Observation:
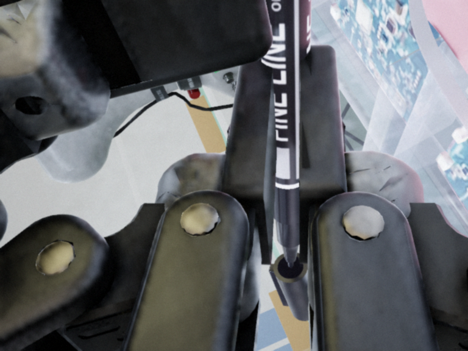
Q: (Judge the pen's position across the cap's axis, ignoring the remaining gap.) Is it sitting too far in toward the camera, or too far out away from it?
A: Too far in toward the camera
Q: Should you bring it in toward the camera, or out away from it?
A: Out away from it
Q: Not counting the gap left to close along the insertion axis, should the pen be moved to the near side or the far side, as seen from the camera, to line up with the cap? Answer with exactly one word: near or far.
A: far
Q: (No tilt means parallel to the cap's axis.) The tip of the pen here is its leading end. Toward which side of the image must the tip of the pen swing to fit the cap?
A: Right
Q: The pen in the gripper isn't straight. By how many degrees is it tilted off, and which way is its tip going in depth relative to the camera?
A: 2.8°, tip toward the camera
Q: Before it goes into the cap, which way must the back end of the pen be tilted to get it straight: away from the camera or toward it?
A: The back end must be tilted 2.8° toward the camera.
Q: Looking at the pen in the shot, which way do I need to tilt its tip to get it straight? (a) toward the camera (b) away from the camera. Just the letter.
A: b
